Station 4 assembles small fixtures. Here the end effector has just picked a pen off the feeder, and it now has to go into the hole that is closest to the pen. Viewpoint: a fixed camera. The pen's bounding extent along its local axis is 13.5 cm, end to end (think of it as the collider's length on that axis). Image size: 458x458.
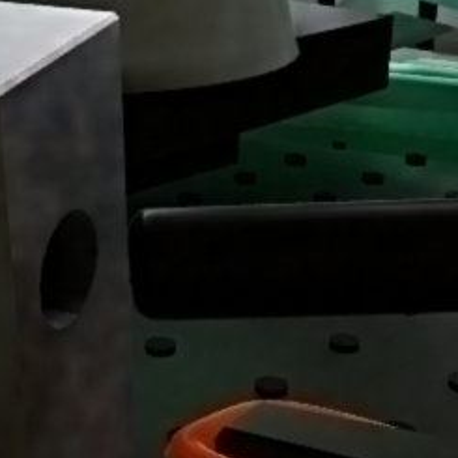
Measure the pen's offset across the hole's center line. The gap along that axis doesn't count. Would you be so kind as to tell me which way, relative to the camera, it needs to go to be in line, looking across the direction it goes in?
Toward the camera

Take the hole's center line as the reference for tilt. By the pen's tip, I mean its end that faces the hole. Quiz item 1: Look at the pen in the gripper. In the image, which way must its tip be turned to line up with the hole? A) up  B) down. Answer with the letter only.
A

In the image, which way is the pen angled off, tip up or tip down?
Tip down

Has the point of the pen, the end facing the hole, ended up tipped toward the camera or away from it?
Toward the camera

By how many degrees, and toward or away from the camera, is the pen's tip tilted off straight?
17 degrees, toward the camera.

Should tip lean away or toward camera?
away

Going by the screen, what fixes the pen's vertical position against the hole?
Bring it lower

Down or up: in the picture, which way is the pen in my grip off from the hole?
up
